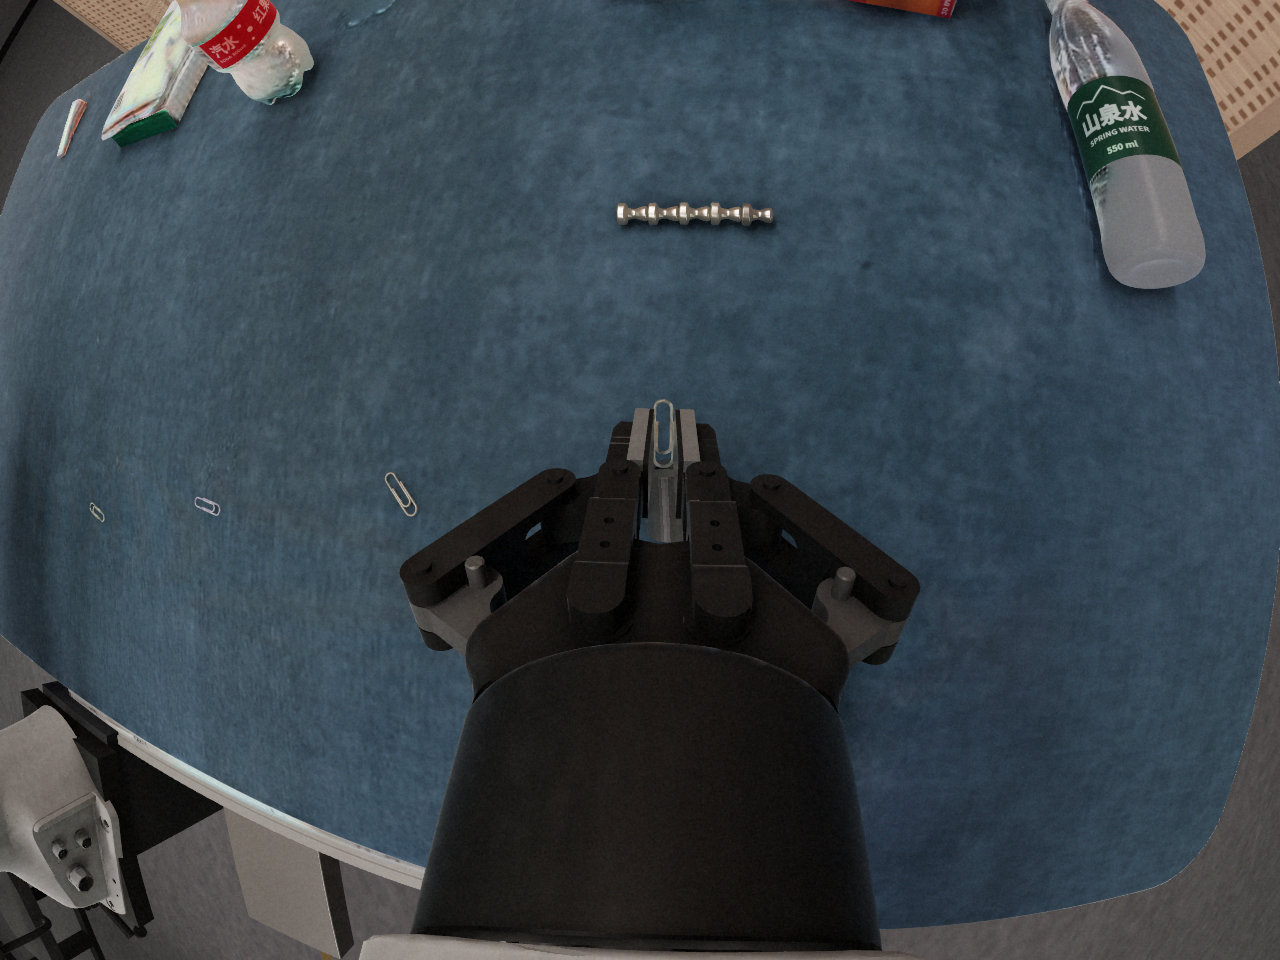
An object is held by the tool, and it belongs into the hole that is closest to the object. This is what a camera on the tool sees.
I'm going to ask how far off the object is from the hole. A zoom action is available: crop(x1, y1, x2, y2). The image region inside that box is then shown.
crop(610, 390, 730, 510)
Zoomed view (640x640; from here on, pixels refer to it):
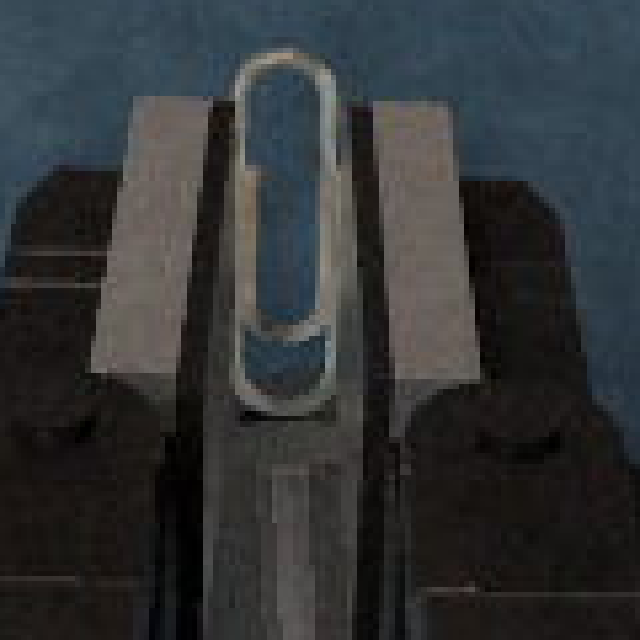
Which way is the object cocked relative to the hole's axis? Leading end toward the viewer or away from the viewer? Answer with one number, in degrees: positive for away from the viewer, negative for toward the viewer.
+11
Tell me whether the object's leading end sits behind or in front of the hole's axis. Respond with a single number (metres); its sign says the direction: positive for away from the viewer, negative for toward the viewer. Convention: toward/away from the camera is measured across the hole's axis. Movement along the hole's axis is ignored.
-0.0015
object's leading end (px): [282, 414]
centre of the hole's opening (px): [305, 415]
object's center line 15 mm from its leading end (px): [288, 229]
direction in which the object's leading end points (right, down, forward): [0.00, 0.83, 0.56]
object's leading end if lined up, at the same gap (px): [305, 405]
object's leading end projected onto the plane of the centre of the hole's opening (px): [283, 424]
